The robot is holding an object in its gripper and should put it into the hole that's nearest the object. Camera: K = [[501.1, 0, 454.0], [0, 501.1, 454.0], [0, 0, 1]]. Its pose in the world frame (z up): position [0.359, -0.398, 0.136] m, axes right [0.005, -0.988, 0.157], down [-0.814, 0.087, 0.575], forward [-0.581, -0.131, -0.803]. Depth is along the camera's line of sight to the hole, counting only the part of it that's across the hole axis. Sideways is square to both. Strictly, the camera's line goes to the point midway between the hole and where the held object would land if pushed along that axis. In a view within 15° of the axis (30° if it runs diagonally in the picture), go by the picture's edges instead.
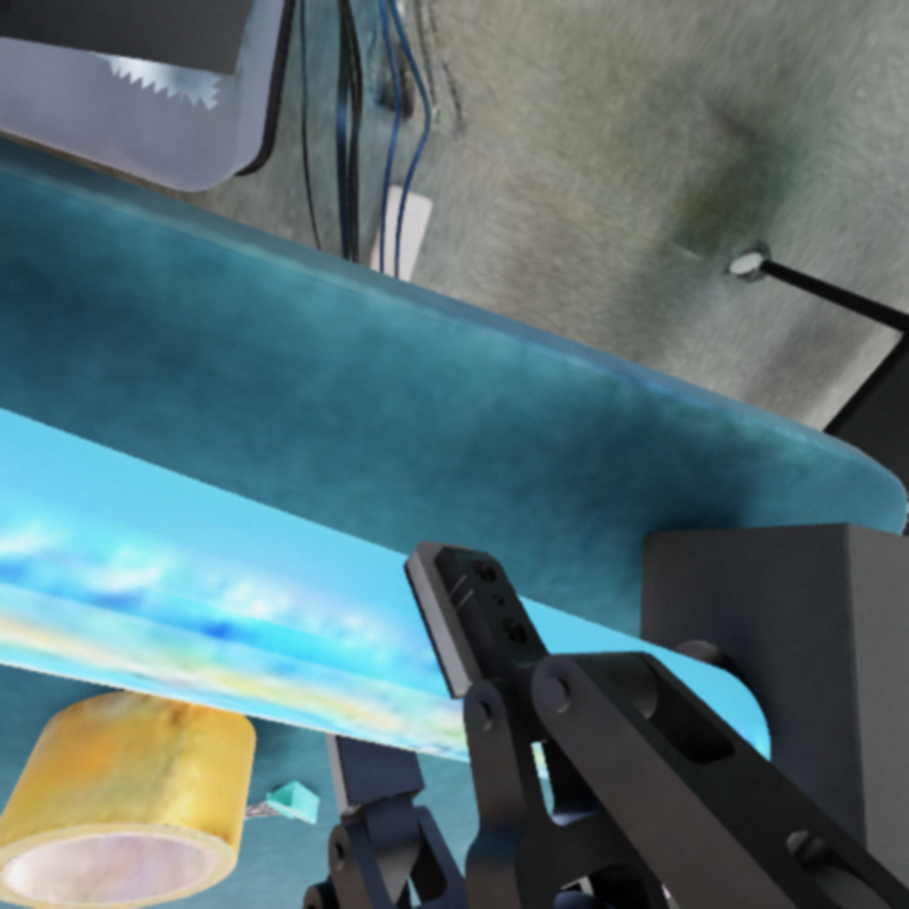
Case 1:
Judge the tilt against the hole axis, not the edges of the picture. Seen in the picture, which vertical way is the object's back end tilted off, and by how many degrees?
Up, 9°

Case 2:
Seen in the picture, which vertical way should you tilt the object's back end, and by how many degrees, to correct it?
Down, 9°

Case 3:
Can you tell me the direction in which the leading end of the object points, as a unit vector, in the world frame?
[-0.52, -0.85, 0.07]

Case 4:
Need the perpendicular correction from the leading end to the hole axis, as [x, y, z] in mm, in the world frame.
[0.5, -0.2, -9.1]

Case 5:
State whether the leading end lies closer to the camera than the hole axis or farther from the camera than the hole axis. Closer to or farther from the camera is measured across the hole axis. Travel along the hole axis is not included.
closer

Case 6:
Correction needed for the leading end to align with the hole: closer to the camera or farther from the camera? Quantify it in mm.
farther, 4.0 mm

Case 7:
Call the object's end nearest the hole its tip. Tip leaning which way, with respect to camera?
Away from the camera.
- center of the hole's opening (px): (702, 708)
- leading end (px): (705, 734)
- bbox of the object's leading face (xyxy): [653, 665, 770, 813]
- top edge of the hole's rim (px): (690, 641)
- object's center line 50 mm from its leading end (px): (601, 704)
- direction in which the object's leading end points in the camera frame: [0.85, 0.39, 0.36]
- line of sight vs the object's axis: 37°
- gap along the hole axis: 4.4 mm
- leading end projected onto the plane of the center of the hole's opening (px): (715, 734)
